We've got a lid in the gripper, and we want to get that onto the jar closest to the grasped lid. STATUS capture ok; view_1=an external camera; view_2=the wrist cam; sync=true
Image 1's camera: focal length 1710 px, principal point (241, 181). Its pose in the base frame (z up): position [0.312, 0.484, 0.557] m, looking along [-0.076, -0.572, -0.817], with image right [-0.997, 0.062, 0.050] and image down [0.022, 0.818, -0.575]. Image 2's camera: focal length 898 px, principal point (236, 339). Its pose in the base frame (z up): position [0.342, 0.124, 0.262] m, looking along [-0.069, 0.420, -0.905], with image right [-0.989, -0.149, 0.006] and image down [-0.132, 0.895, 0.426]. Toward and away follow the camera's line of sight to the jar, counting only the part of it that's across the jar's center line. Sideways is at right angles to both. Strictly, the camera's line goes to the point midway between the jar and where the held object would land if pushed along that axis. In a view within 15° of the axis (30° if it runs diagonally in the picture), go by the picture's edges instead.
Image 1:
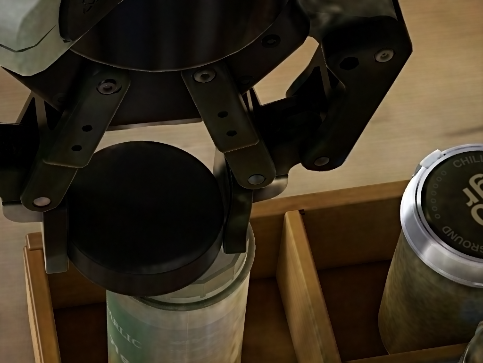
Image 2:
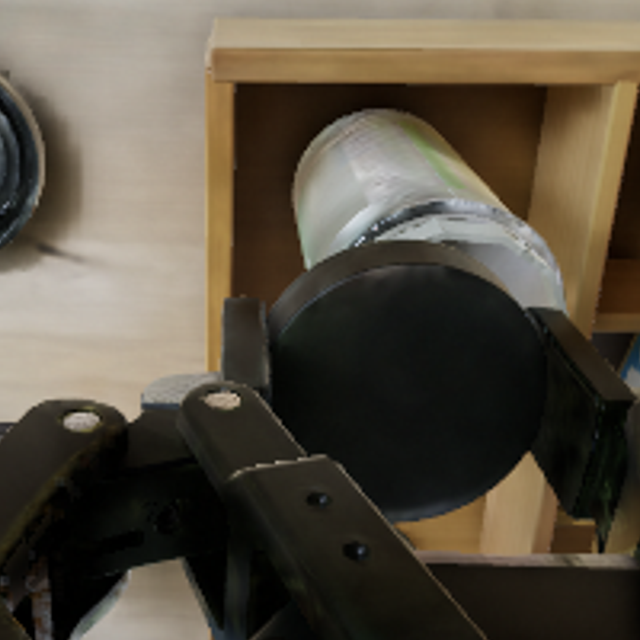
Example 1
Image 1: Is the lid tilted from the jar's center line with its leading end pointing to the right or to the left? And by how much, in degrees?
left, 1°

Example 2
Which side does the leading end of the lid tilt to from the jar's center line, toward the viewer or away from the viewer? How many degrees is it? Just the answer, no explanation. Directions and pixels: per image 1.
toward, 1°

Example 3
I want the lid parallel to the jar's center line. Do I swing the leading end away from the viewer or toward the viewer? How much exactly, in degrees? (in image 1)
away, 1°
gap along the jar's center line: 6.0 mm
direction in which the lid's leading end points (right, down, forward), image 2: [-0.03, -0.41, 0.91]
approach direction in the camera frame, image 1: [-0.05, 0.58, 0.82]
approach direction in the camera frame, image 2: [-0.01, -0.43, 0.90]
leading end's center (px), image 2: (390, 371)
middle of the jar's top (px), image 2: (451, 344)

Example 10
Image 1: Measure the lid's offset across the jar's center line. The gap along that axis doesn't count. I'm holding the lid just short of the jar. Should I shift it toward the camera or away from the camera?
I should shift it away from the camera.

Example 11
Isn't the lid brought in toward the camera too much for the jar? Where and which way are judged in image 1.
Yes
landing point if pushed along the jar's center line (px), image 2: (385, 356)
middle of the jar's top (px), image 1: (179, 226)
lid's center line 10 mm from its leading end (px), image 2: (401, 397)
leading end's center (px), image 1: (142, 228)
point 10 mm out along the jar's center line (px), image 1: (179, 208)
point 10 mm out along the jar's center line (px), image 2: (464, 368)
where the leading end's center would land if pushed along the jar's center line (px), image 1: (142, 238)
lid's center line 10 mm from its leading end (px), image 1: (143, 209)
